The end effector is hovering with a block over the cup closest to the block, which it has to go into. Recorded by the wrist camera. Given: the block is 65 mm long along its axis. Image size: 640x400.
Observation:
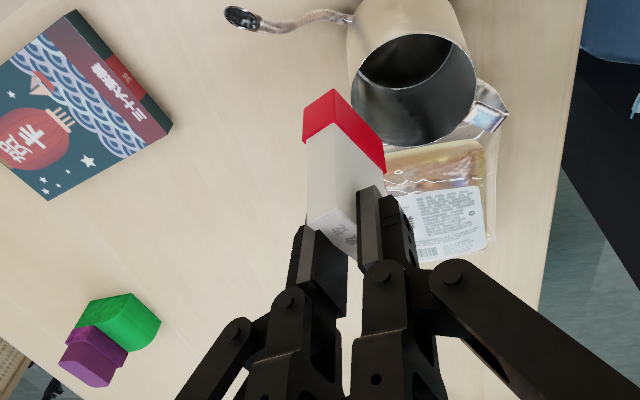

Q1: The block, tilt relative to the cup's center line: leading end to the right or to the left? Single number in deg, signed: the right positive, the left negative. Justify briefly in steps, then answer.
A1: Leading end at [344, 125]
50 mm back along its center line: [348, 207]
If it were straight, that would be at [340, 195]
The difference has a component of 6.3 px to the right
At about 2.66 px/mm, that's 6.3 / 2.66 = 2.4 mm
Its back end leans asin(2.4 / 50) = 3° that way, so its leading end points to the left
Answer: -3
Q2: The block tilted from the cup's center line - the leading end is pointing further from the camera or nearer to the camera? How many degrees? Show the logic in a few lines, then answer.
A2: Leading end at [344, 125]
50 mm back along its center line: [348, 207]
If it were straight, that would be at [340, 195]
The difference has a component of 13.9 px further from the camera
At about 2.04 px/mm, that's 13.9 / 2.04 = 6.8 mm
Its back end leans asin(6.8 / 50) = 8° that way, so its leading end points nearer to the camera
Answer: nearer, 8 deg
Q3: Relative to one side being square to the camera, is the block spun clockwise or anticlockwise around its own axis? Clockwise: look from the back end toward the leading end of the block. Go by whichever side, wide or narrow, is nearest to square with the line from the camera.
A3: anticlockwise
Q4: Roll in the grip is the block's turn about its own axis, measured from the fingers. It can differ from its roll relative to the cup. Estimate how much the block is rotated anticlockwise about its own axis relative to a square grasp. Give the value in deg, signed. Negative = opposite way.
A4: 11
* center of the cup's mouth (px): [412, 95]
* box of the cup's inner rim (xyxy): [351, 34, 475, 146]
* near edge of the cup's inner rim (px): [411, 34]
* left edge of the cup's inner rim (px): [352, 102]
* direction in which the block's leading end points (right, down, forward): [0.00, -0.74, 0.67]
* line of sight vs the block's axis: 38 deg
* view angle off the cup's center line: 27 deg
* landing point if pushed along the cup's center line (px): [345, 95]
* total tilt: 8 deg
